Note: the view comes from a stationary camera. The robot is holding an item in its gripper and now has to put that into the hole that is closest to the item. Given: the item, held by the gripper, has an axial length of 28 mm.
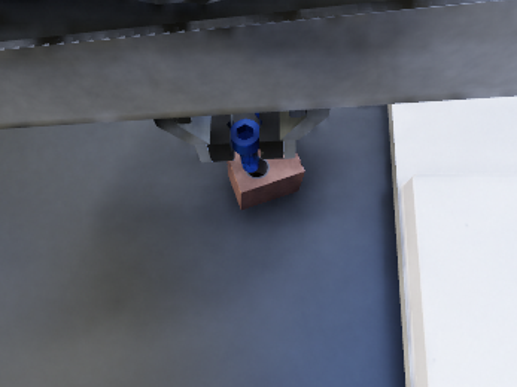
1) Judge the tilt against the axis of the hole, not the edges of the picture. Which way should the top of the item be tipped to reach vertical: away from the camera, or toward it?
toward
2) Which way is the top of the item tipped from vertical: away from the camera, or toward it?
away
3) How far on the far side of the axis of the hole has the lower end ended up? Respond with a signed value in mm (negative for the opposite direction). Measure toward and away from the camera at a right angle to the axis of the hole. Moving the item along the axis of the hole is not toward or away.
0
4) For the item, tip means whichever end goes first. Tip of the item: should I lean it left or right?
Left.
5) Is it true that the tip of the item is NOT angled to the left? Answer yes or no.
yes
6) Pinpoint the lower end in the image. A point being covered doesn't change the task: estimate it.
[251, 165]
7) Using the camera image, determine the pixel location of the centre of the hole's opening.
[257, 167]
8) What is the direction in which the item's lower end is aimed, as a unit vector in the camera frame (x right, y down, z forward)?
[0.17, 0.31, 0.93]
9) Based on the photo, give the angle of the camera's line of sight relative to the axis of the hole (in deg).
24
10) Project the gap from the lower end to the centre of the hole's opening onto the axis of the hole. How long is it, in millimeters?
2 mm
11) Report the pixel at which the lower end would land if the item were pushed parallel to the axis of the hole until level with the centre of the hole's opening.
[251, 167]
